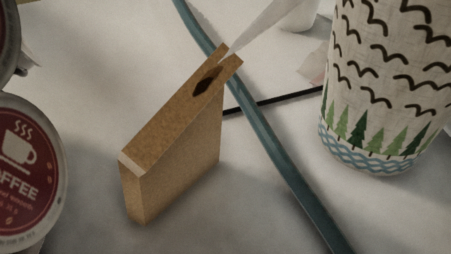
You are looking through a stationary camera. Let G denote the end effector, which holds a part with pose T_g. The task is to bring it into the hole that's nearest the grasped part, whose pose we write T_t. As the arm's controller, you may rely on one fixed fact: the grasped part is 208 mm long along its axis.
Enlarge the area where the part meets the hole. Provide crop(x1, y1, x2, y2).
crop(170, 0, 300, 130)
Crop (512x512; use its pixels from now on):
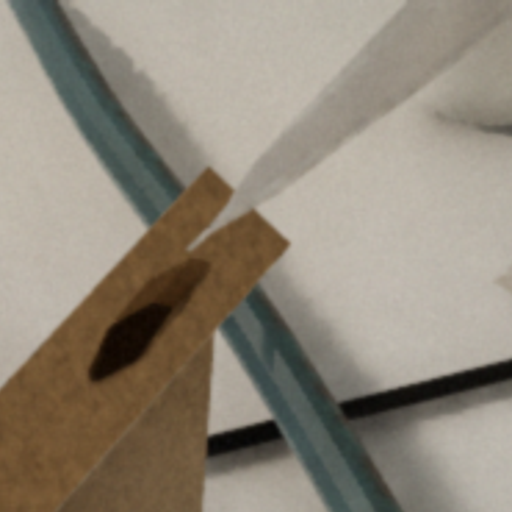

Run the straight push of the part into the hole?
Not yet. Tilt the part's rear end 3 deg left and 3 deg up in the image, pivoting on its leading end. Move the part 1.7 mm left and 3.4 mm down in the image. Then guide it straight in.

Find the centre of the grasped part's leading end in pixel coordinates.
(247, 187)

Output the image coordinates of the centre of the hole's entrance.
(147, 315)

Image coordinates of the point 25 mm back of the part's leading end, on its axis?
(388, 63)

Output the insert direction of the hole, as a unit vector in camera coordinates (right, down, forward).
[-0.31, 0.19, 0.93]

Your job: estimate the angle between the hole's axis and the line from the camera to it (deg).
24 deg

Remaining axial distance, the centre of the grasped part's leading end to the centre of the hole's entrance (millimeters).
24.6 mm

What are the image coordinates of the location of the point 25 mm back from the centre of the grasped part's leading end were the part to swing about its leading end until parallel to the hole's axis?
(370, 44)

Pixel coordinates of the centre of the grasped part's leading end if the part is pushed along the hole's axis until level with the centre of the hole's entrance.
(164, 283)
